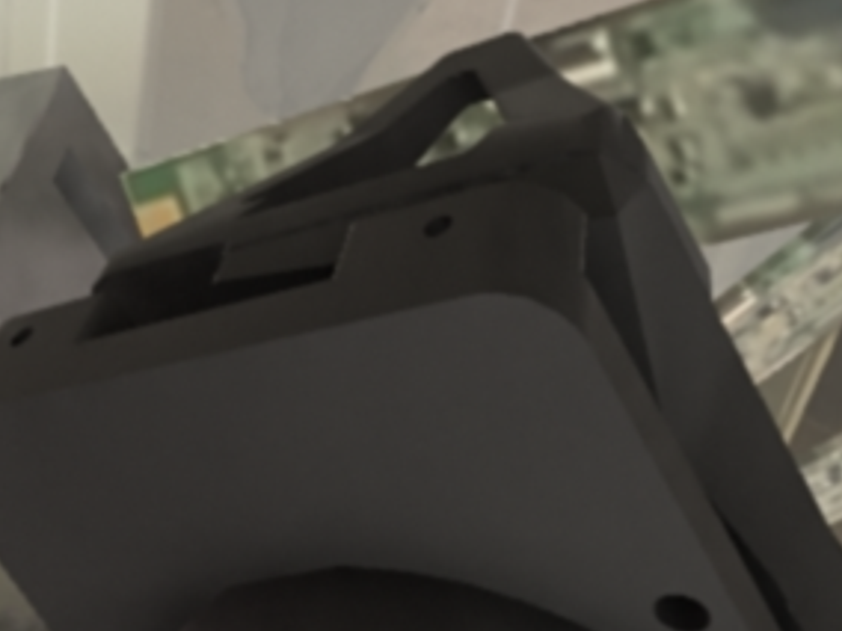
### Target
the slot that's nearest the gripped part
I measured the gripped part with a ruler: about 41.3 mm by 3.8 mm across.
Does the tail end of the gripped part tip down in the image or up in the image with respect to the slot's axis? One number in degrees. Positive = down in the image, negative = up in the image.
-8
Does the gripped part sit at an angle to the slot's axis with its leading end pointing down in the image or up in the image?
down
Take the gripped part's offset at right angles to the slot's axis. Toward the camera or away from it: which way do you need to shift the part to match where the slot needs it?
Toward
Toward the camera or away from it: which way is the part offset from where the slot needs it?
Away
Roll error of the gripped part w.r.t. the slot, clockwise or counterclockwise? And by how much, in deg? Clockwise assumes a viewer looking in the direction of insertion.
clockwise, 32°
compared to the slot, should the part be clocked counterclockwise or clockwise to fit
counterclockwise
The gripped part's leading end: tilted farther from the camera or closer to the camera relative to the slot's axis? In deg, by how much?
farther, 7°
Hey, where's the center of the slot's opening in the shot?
x=114, y=243
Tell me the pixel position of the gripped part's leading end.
x=160, y=268
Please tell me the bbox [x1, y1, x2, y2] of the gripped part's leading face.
[119, 170, 200, 371]
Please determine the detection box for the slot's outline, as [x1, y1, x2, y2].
[51, 145, 169, 335]
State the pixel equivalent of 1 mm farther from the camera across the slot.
2.7
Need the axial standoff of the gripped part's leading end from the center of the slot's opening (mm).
6 mm
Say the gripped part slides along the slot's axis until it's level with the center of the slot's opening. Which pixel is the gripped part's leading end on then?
x=134, y=271
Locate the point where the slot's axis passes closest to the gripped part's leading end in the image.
x=140, y=239
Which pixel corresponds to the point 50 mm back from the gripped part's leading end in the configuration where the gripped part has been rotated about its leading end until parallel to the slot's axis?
x=392, y=242
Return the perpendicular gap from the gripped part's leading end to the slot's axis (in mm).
9 mm
